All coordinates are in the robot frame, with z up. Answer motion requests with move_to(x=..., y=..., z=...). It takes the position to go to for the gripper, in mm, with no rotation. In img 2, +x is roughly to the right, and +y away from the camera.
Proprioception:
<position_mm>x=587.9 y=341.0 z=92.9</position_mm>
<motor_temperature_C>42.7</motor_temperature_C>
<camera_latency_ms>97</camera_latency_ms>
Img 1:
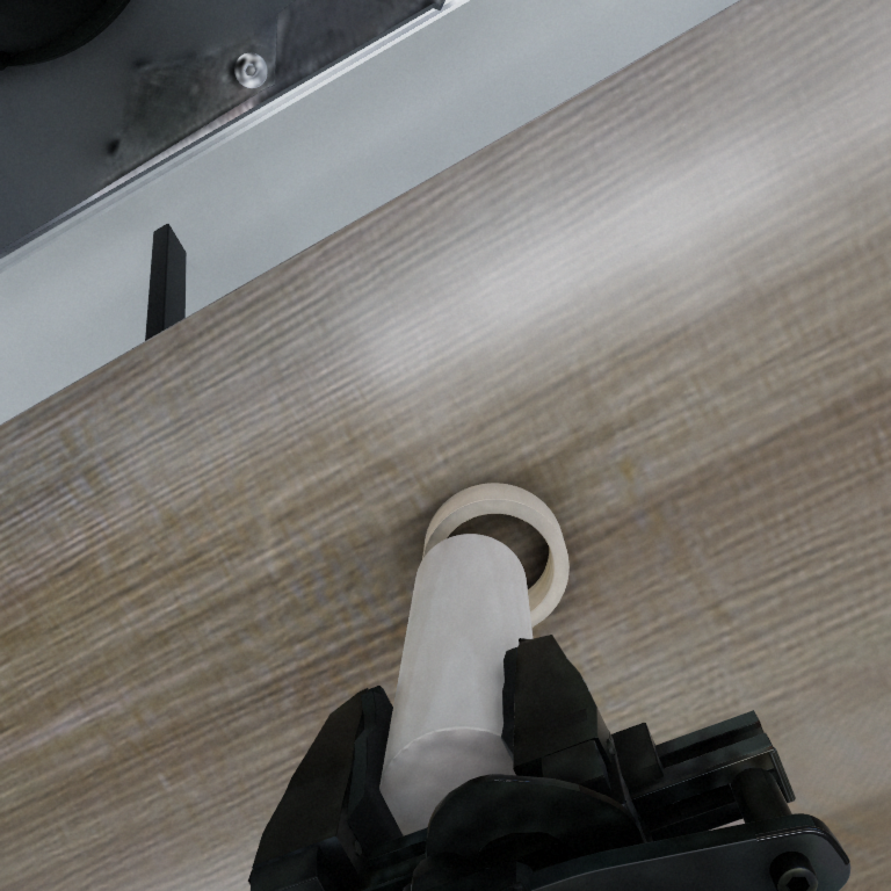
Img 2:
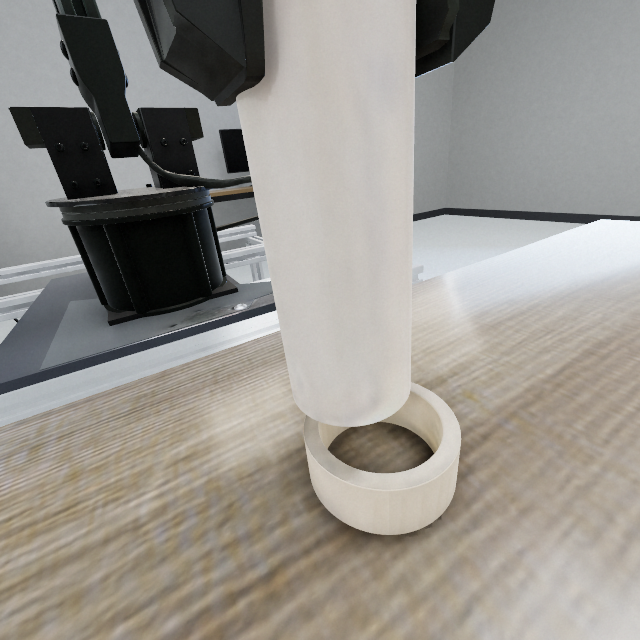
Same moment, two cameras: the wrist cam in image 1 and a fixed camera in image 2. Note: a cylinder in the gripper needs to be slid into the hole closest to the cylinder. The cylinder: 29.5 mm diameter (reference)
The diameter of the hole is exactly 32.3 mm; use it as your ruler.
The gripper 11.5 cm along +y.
move_to(x=587.9, y=456.0, z=92.9)
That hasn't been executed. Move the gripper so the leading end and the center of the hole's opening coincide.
move_to(x=594.8, y=340.9, z=80.4)
